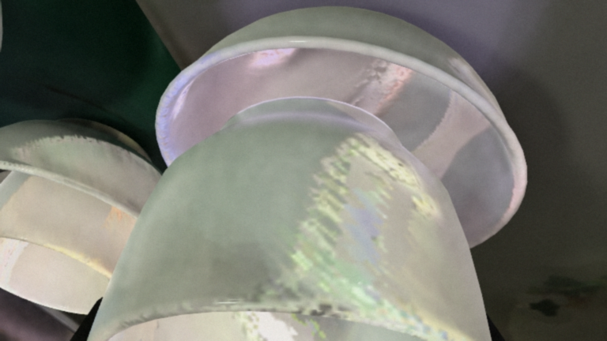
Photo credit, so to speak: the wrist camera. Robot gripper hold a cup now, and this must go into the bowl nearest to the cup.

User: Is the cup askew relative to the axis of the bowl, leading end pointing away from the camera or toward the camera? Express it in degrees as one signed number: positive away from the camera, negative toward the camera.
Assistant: 0.9
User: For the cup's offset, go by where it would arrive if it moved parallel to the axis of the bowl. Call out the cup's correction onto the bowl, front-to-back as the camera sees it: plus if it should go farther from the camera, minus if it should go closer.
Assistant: +13.8 mm
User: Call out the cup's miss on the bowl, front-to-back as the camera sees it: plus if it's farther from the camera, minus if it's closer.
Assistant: -13.8 mm
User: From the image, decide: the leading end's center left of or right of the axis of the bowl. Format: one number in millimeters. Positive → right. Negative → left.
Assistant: -6.2
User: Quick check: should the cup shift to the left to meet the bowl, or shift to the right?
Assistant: It should shift to the right.
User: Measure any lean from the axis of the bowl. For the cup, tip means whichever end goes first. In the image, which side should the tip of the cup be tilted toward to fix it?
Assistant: Right
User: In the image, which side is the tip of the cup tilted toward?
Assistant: Left
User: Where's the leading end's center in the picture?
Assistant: [309, 158]
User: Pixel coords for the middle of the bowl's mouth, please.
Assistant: [333, 176]
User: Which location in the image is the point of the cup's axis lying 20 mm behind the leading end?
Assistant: [302, 239]
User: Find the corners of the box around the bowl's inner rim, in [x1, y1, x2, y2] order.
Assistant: [164, 50, 513, 262]
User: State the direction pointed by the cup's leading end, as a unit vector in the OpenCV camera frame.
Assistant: [0.07, -0.82, 0.57]
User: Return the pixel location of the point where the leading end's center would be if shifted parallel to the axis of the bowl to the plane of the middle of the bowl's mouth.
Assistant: [314, 137]
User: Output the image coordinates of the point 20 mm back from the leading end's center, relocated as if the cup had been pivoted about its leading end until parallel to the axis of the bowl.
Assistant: [290, 237]
